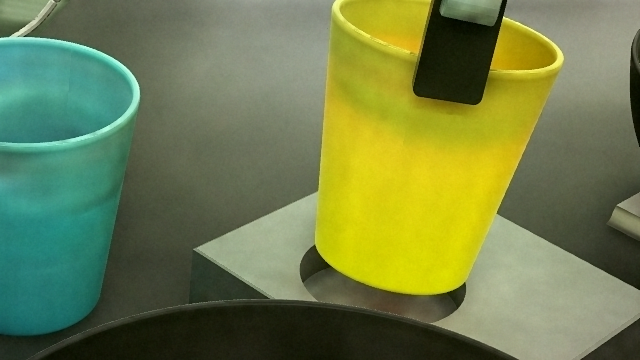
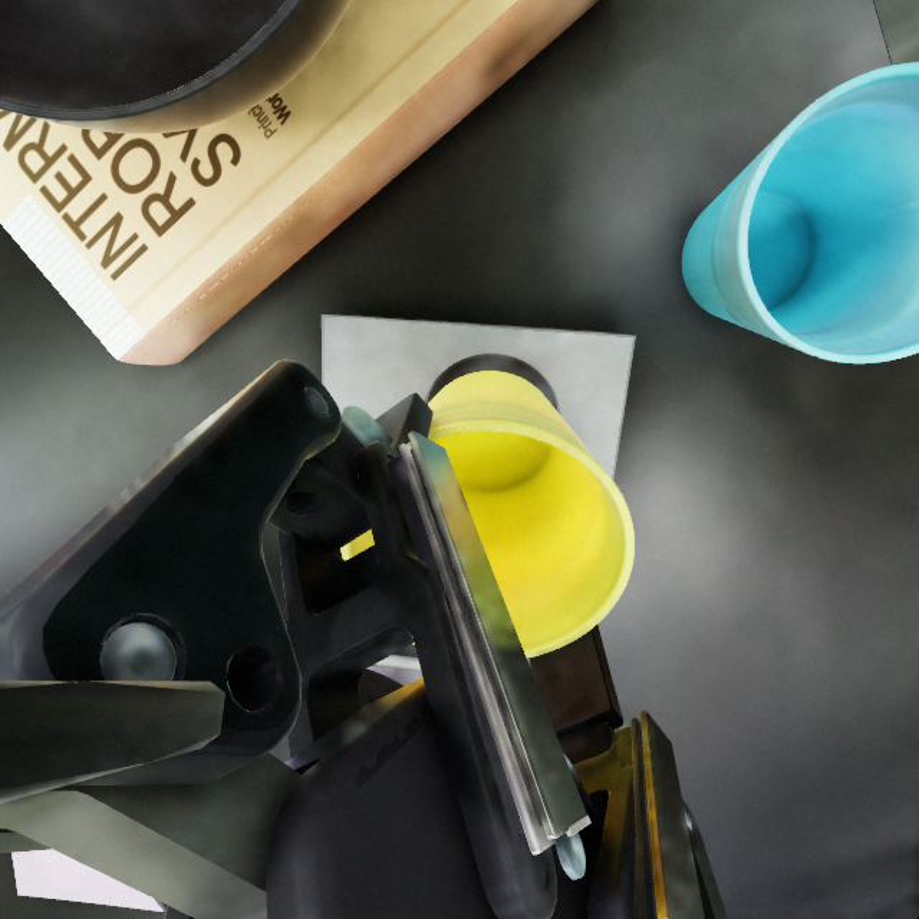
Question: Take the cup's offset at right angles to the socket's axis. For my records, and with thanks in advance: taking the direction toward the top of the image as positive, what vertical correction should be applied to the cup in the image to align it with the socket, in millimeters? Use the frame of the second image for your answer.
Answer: +3.1 mm

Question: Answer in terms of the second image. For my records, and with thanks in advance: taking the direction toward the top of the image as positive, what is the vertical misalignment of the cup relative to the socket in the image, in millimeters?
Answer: -3.1 mm

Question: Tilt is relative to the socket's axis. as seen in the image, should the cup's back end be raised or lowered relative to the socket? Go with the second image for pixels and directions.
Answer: it should be raised.

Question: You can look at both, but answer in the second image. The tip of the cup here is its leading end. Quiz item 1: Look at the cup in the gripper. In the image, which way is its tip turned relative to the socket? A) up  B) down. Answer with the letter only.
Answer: A
